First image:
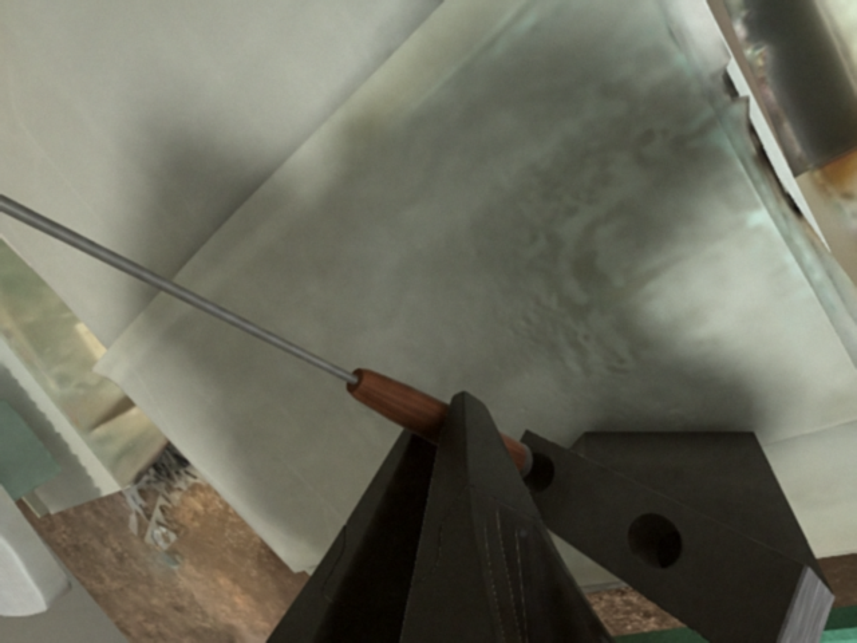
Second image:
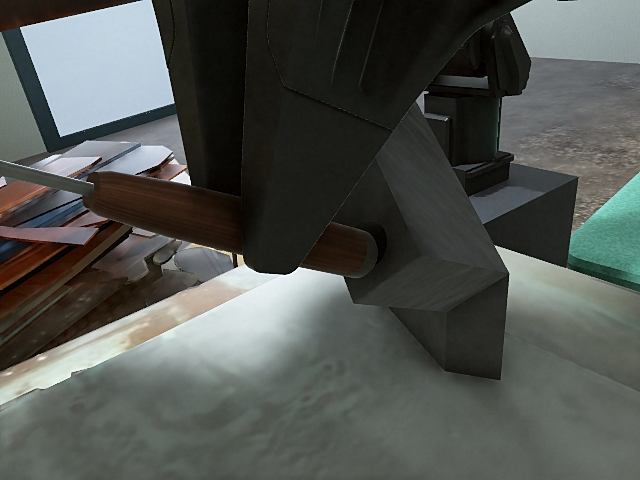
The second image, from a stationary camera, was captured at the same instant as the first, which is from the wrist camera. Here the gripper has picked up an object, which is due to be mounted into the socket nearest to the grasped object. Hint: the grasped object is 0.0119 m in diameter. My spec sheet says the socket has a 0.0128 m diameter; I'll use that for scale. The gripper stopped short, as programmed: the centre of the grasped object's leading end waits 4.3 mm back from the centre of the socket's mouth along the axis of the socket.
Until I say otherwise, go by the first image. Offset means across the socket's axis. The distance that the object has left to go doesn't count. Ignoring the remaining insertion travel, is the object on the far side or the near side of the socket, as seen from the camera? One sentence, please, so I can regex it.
It is on the far side.

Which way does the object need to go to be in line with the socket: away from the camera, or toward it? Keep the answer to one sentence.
It needs to go toward the camera.

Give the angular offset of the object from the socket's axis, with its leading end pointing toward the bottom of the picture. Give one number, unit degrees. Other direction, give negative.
-3

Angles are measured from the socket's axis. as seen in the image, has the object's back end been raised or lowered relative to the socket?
it's been lowered.
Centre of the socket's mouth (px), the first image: (536, 472)
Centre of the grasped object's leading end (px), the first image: (519, 463)
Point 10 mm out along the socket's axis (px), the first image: (519, 462)
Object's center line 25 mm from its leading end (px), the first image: (472, 439)
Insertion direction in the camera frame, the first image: [0.65, 0.50, 0.57]
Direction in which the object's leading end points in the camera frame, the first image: [0.66, 0.46, 0.59]
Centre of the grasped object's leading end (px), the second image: (362, 255)
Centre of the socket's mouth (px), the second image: (367, 244)
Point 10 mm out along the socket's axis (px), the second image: (341, 238)
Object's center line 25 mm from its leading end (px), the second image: (291, 238)
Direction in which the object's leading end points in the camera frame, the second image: [0.67, 0.17, 0.72]
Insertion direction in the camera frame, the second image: [0.70, 0.14, 0.70]
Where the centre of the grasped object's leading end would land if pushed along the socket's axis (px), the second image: (373, 257)
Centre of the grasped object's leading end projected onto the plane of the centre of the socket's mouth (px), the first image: (526, 467)

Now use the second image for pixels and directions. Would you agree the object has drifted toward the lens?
Yes

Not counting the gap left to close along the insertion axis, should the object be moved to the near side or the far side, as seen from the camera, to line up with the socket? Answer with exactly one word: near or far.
far
